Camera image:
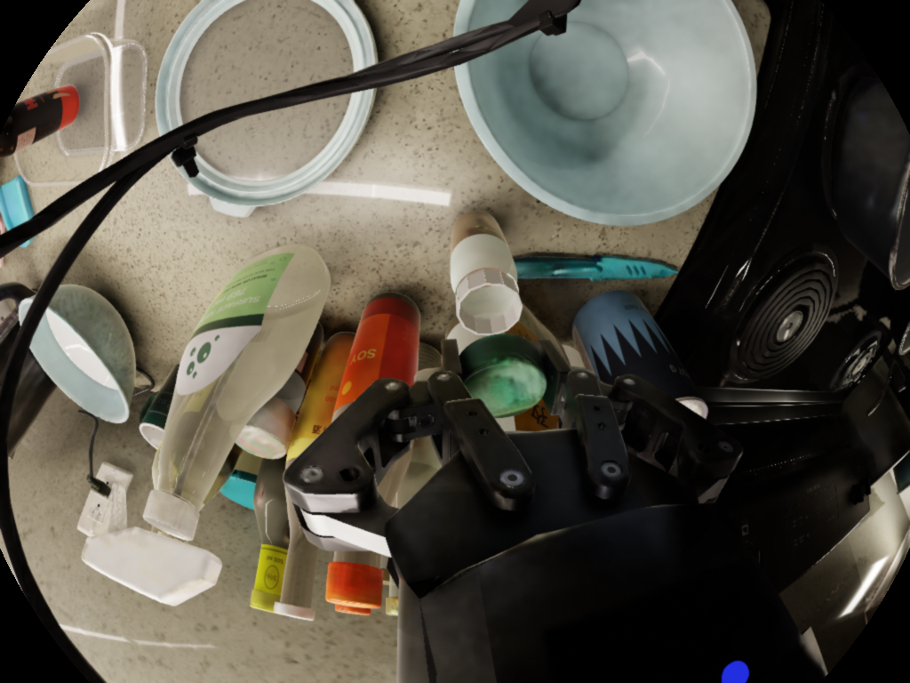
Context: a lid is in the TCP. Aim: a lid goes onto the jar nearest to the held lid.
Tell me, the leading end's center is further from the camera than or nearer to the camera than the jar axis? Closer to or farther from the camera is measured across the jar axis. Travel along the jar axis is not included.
further
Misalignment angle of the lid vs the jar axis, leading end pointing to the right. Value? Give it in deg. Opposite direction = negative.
-1
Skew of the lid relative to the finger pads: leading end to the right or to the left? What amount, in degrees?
0°
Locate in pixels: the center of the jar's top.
[489, 311]
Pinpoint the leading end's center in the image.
[498, 365]
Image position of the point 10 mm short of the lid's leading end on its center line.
[500, 381]
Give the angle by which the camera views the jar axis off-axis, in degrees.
38
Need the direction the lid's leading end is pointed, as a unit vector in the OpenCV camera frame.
[-0.04, -0.68, 0.73]
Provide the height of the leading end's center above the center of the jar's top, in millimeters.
34.2
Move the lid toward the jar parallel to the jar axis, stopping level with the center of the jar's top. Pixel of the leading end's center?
[490, 320]
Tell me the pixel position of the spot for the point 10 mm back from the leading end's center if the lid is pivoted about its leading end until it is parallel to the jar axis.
[500, 381]
